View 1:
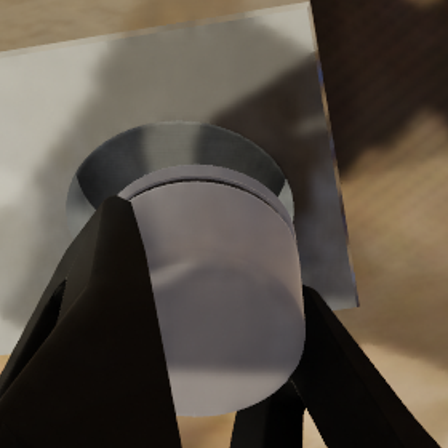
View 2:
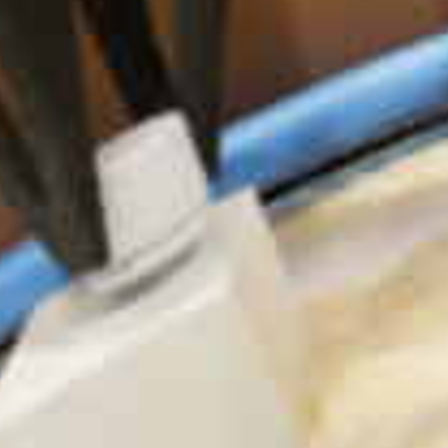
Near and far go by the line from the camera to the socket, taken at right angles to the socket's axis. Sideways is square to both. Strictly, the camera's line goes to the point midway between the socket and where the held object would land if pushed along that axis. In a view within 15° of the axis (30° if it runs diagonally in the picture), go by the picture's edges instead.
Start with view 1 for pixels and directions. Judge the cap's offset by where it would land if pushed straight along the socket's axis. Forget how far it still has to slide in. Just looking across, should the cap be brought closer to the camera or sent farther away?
closer
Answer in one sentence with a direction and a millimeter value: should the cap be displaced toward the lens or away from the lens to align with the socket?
It should be displaced 4 mm toward the lens.
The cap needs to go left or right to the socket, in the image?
Left
